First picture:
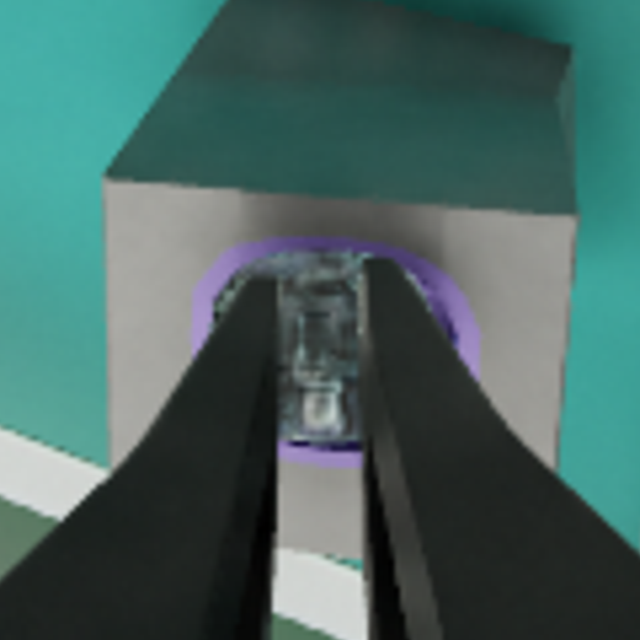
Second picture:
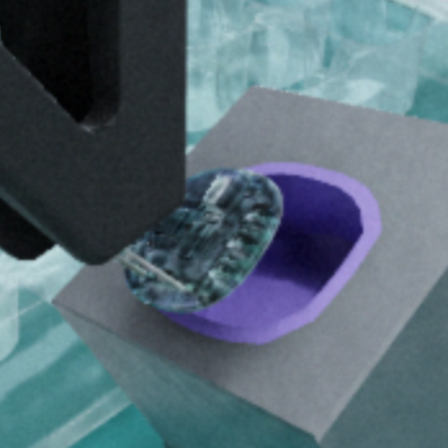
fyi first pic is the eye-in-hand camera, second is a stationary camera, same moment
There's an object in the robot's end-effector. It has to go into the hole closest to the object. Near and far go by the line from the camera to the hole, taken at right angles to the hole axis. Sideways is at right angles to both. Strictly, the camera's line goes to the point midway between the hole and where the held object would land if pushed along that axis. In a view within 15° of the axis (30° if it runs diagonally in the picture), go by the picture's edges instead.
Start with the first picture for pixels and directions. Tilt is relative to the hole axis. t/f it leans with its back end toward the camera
true

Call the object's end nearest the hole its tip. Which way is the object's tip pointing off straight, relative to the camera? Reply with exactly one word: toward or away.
away

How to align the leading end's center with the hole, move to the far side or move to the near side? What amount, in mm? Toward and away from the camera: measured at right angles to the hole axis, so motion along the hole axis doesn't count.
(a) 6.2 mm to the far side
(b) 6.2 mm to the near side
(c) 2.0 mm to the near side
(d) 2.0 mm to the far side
a

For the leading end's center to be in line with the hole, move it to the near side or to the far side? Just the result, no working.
Far side
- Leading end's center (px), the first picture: (320, 345)
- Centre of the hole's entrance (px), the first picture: (330, 355)
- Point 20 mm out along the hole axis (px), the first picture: (307, 469)
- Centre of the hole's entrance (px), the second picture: (259, 244)
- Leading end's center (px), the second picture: (203, 238)
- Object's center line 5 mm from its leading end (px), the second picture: (179, 214)
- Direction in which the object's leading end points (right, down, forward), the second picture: [0.58, 0.65, 0.49]
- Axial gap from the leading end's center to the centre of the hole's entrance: 8.1 mm
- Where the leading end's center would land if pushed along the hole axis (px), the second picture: (231, 280)
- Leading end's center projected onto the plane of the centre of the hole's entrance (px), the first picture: (328, 305)

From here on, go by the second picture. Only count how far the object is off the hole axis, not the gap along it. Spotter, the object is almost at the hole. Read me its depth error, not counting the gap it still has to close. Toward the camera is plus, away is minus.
+3.0 mm

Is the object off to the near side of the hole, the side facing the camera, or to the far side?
near
